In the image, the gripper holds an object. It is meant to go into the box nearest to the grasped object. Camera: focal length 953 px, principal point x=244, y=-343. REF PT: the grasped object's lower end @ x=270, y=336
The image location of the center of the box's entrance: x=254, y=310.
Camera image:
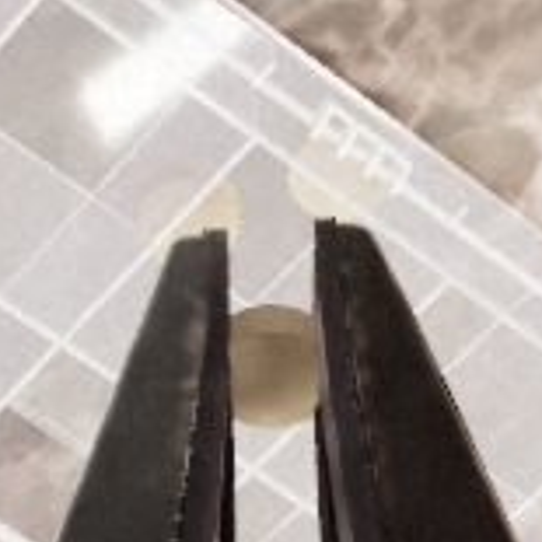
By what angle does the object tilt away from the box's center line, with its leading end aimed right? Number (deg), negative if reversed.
0

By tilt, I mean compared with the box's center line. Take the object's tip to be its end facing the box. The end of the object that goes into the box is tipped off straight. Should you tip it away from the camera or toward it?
away

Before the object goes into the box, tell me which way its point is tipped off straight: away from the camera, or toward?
Toward

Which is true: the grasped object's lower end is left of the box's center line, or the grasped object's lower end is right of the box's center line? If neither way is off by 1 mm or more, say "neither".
Right

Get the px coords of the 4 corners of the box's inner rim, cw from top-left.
x=258, y=141, x=446, y=278, x=251, y=466, x=65, y=342

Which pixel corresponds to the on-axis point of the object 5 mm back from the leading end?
x=272, y=389

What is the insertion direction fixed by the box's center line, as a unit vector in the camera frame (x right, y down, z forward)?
[0.00, -0.21, 0.98]

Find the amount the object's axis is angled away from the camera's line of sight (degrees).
52°

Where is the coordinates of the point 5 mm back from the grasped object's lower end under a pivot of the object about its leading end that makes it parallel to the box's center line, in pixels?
x=272, y=385

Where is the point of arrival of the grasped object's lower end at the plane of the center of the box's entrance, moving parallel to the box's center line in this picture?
x=269, y=310

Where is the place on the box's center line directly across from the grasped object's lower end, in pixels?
x=254, y=336
